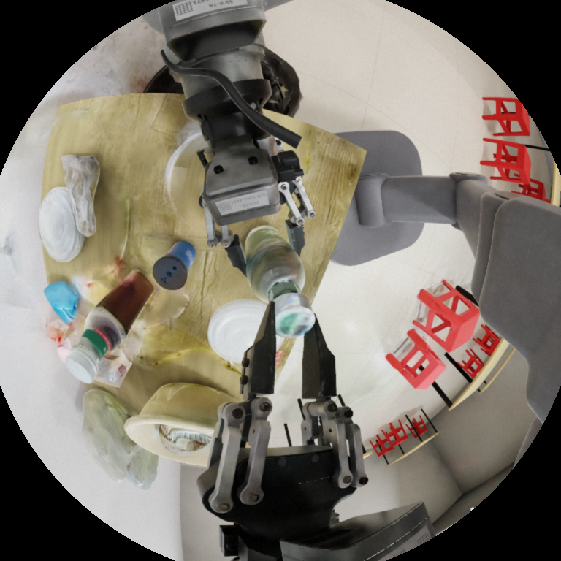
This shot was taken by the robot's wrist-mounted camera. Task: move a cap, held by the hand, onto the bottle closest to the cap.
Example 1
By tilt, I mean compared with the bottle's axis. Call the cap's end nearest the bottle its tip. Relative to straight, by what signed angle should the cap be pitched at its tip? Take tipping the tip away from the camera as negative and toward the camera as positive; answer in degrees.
-9°
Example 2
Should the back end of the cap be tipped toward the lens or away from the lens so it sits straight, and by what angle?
Toward the lens, 9°
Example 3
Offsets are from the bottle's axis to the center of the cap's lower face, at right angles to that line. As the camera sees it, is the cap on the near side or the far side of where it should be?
the near side
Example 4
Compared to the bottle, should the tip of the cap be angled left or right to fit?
Left.
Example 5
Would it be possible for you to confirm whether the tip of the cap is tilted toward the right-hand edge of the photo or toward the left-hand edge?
It is tilted toward the right-hand edge.
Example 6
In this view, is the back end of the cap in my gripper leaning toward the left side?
Yes
